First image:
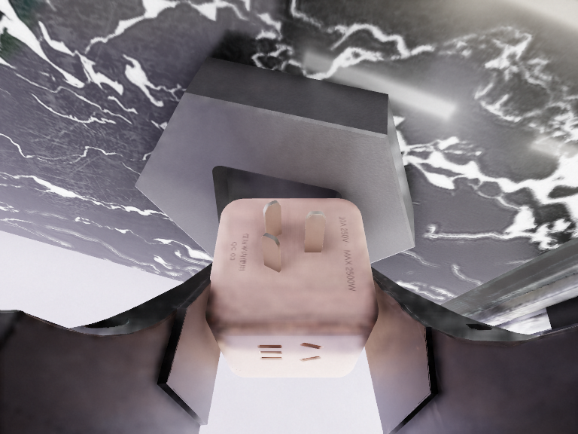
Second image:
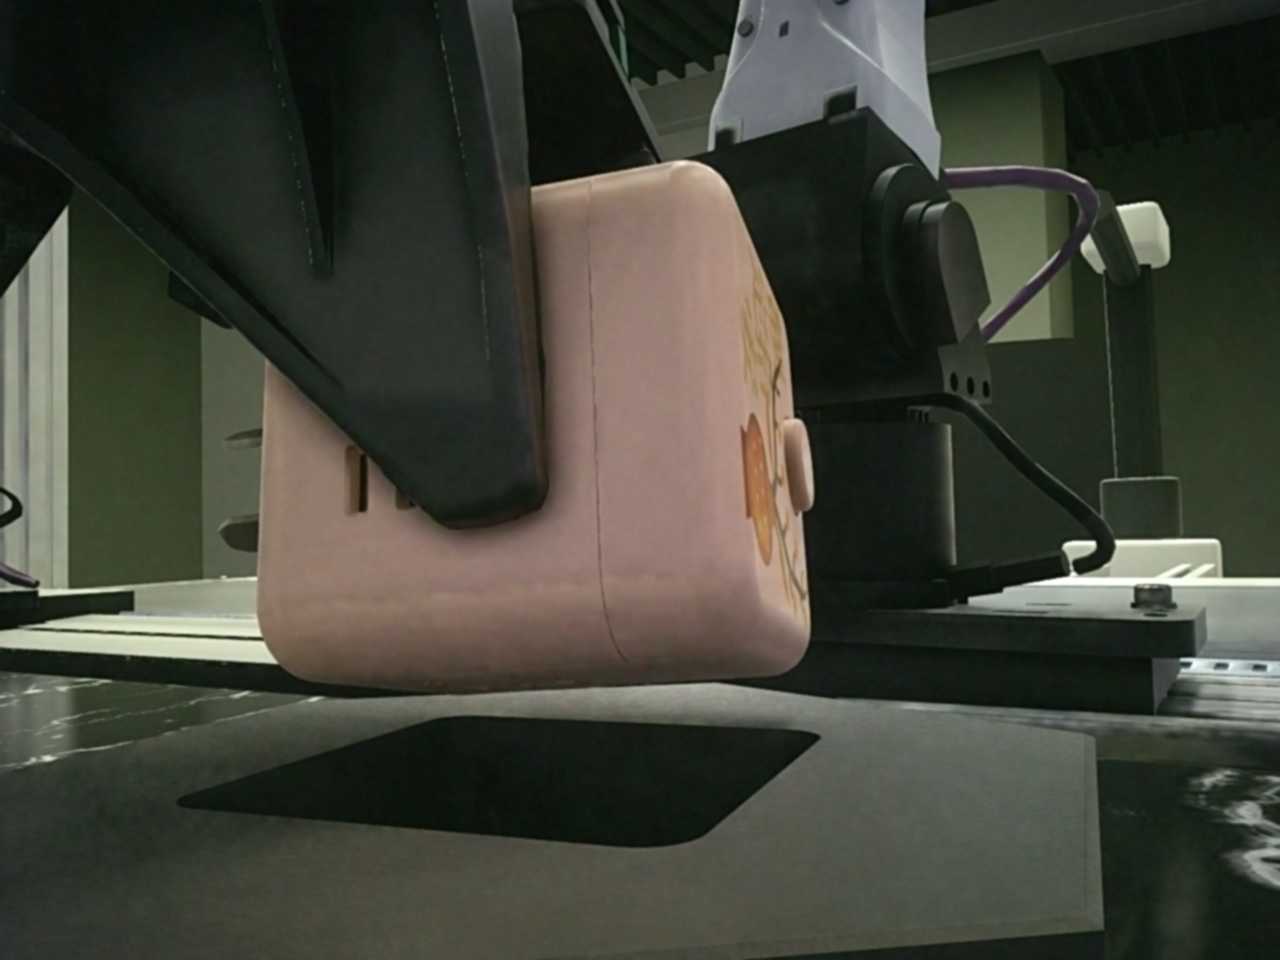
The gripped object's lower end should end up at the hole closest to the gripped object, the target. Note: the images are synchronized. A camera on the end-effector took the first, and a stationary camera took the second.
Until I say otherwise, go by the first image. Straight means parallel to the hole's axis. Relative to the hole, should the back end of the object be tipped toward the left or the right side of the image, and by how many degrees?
Toward the left side, 10 degrees
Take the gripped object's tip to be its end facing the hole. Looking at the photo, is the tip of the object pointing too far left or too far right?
It's pointing too far left.
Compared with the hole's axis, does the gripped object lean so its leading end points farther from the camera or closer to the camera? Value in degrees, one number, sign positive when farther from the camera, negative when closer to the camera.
6
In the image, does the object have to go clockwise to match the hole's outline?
Yes.
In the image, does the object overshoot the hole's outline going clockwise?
No.
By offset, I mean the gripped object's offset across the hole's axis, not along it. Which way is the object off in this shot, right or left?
It's off to the right.
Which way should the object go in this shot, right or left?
It should go left.
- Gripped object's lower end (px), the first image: (291, 235)
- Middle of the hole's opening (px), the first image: (273, 216)
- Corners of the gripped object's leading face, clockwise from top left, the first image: (232, 196), (349, 195), (335, 265), (246, 265)
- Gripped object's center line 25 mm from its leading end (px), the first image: (291, 281)
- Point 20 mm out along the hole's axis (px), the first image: (263, 251)
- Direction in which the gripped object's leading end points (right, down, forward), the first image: [0.00, -0.76, 0.64]
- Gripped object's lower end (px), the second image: (565, 678)
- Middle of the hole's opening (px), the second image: (532, 763)
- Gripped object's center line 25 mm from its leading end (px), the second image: (560, 490)
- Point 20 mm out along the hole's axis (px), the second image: (529, 595)
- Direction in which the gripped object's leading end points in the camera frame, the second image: [0.04, 0.97, -0.24]
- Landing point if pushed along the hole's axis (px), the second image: (567, 746)
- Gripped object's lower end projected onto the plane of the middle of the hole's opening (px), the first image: (294, 220)
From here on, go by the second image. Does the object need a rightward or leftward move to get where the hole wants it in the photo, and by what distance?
Leftward, 4 mm
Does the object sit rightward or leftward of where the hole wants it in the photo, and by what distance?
Rightward, 4 mm
